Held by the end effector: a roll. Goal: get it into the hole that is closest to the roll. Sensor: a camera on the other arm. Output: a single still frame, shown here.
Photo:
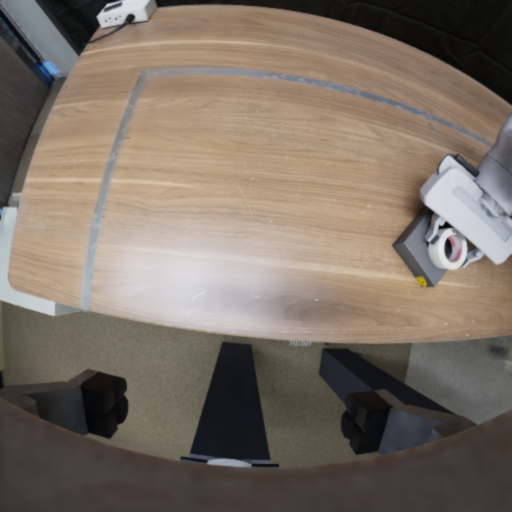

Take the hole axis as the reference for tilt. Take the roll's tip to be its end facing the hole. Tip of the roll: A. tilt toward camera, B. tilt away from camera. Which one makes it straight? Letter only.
A
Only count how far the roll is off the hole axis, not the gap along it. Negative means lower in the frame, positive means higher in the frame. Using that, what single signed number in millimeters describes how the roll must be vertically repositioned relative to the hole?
+19 mm
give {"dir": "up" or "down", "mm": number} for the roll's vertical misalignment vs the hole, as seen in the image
{"dir": "down", "mm": 19}
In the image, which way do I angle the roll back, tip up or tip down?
Tip down
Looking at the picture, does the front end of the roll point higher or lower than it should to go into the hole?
higher
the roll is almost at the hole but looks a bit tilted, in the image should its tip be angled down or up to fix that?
its tip should be angled down.
